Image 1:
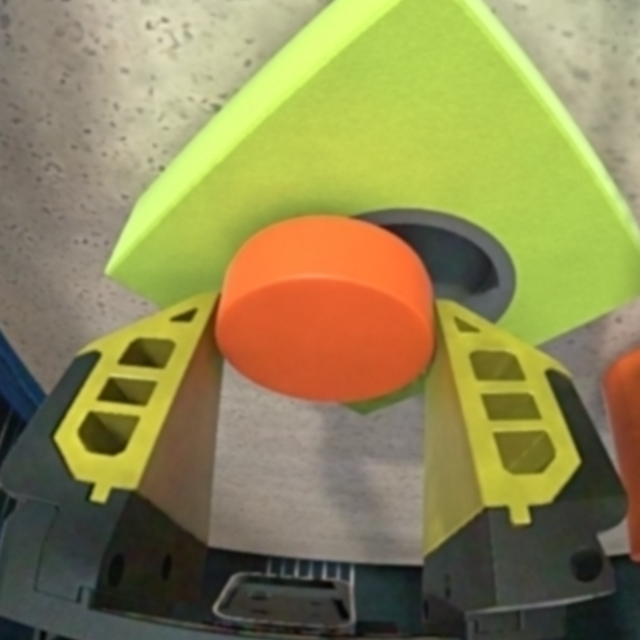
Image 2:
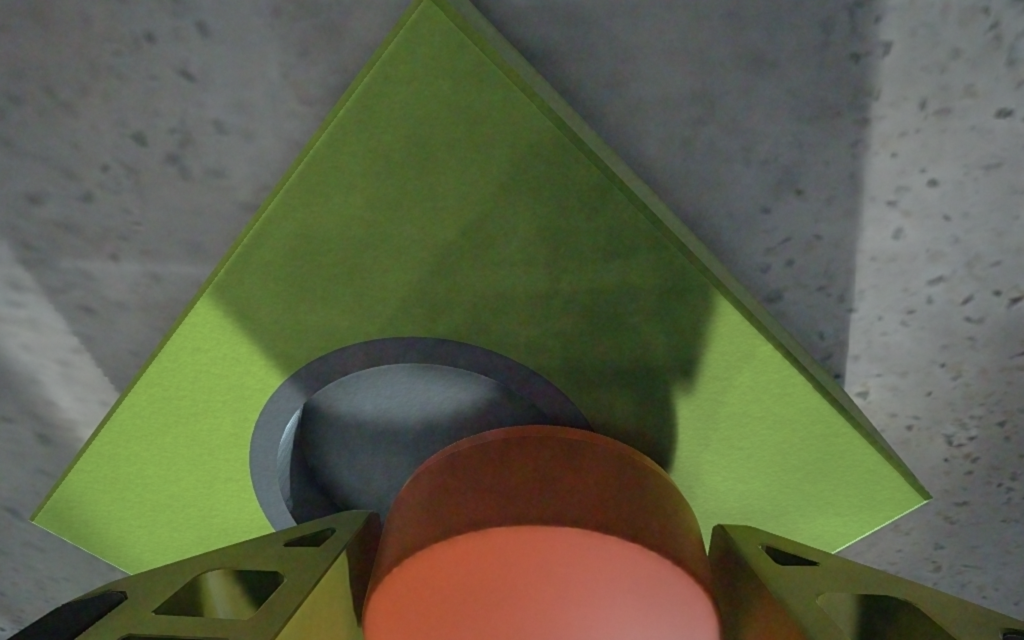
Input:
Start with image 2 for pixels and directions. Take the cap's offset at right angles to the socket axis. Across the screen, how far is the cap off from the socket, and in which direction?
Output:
19.6 mm to the right
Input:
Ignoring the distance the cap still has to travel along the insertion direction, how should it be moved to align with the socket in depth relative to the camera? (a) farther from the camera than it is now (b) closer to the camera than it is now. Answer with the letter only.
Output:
b
